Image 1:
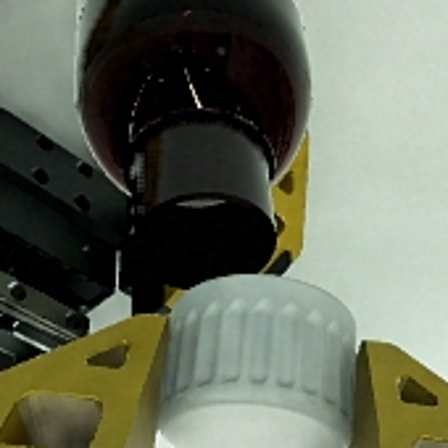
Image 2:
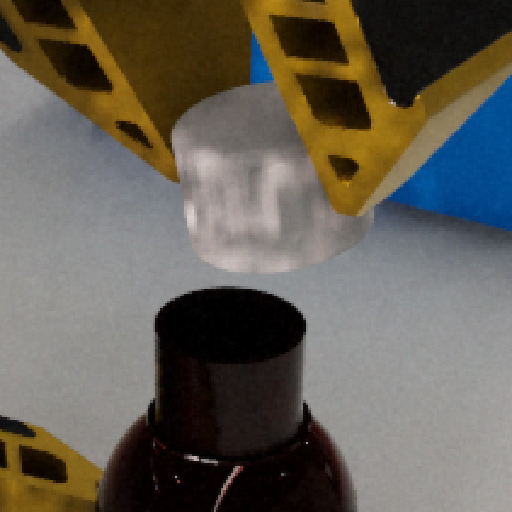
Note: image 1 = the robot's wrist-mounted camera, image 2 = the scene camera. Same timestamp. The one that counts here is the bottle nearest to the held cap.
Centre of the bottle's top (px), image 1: (204, 245)
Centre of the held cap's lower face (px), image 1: (263, 326)
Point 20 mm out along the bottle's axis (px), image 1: (210, 337)
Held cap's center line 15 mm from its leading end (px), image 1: (255, 411)
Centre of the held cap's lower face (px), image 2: (282, 228)
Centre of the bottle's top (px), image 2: (230, 324)
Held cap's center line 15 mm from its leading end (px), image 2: (267, 143)
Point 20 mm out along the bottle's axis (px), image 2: (232, 218)
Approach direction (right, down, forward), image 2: [-0.08, 0.82, 0.56]
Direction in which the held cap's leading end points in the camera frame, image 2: [0.11, 0.82, 0.56]
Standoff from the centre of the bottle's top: 20 mm
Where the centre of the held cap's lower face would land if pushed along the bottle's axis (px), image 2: (279, 334)
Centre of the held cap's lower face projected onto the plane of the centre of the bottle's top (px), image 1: (252, 234)
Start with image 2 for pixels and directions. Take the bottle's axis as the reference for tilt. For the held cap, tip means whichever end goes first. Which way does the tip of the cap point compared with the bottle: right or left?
Right
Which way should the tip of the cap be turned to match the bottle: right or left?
Left
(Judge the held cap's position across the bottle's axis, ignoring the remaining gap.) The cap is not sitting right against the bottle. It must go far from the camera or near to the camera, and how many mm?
Far from the camera, by 3 mm.
